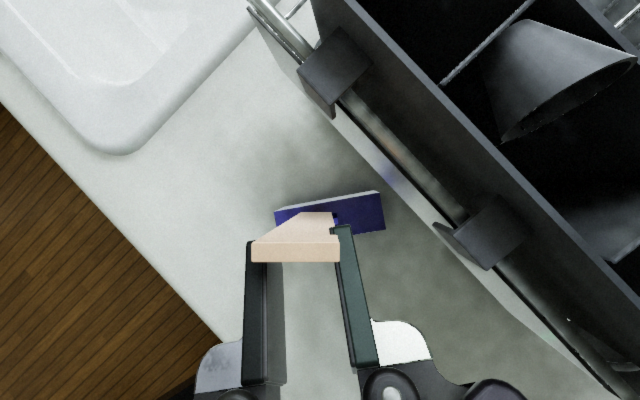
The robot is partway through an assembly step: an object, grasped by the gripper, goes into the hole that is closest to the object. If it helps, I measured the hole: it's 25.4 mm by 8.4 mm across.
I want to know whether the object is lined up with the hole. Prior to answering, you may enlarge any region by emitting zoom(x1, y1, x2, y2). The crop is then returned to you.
zoom(260, 190, 360, 290)
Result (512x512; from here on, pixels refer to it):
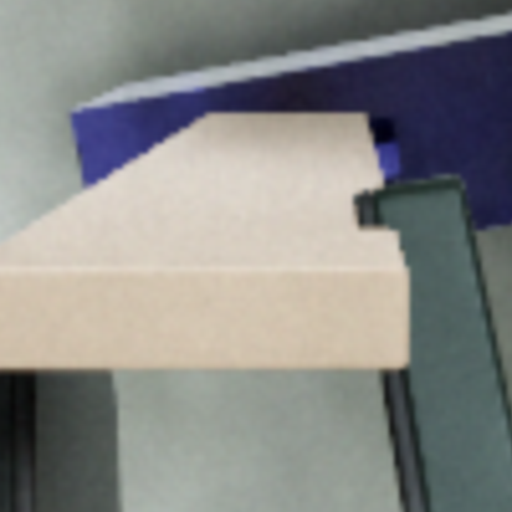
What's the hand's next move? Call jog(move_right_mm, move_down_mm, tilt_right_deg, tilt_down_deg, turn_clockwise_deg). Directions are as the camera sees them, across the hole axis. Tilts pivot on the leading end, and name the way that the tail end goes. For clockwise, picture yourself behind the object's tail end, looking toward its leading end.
jog(2.8, 4.8, -3, 3, -10)
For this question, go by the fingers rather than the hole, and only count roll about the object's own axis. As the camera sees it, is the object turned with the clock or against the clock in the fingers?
with
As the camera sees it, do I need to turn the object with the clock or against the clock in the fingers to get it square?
against
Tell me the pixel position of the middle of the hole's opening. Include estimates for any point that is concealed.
[308, 160]
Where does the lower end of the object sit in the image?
[286, 130]
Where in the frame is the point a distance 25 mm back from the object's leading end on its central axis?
[278, 144]
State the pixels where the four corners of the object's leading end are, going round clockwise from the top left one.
[208, 112], [365, 112], [365, 148], [208, 148]
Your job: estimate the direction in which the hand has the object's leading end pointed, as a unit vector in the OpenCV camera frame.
[0.02, -0.01, 1.00]
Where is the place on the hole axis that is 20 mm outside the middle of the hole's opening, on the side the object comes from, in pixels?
[295, 183]
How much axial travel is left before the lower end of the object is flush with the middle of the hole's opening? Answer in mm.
Unclear when looking along the axis: roughly 0 to 7 mm. A side view would help.
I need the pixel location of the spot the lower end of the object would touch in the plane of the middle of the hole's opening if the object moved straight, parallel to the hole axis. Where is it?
[289, 127]
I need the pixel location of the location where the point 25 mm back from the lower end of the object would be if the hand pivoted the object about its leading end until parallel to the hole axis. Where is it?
[266, 156]
